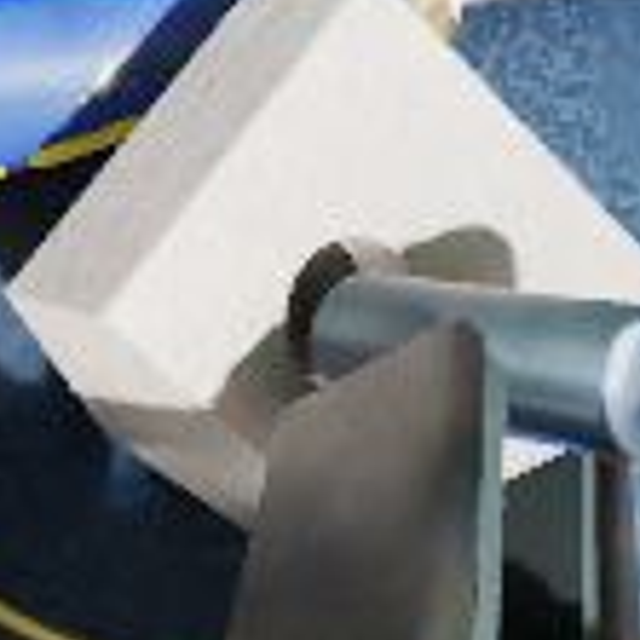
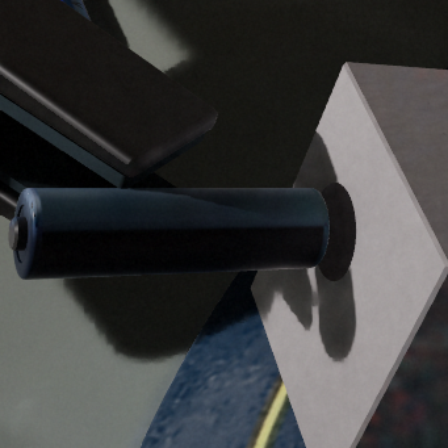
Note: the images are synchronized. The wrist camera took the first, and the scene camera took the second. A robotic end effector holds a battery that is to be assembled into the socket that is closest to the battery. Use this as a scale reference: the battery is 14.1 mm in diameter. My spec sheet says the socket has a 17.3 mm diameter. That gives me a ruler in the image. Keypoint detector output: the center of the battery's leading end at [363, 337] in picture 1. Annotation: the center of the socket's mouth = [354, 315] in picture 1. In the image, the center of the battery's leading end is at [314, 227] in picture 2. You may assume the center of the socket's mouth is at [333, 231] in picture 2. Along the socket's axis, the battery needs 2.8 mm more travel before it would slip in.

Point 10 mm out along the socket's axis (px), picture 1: [404, 323]
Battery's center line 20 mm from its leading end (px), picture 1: [473, 356]
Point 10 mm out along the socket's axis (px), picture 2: [280, 232]
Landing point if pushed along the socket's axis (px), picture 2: [328, 227]
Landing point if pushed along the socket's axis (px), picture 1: [350, 334]

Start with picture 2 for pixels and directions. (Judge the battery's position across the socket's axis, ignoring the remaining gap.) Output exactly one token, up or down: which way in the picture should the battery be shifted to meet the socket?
down

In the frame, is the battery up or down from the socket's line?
It's up from the line in the frame.

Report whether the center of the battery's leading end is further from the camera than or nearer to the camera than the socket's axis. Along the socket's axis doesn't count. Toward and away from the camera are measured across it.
Further

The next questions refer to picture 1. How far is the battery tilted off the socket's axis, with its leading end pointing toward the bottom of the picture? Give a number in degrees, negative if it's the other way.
0.2
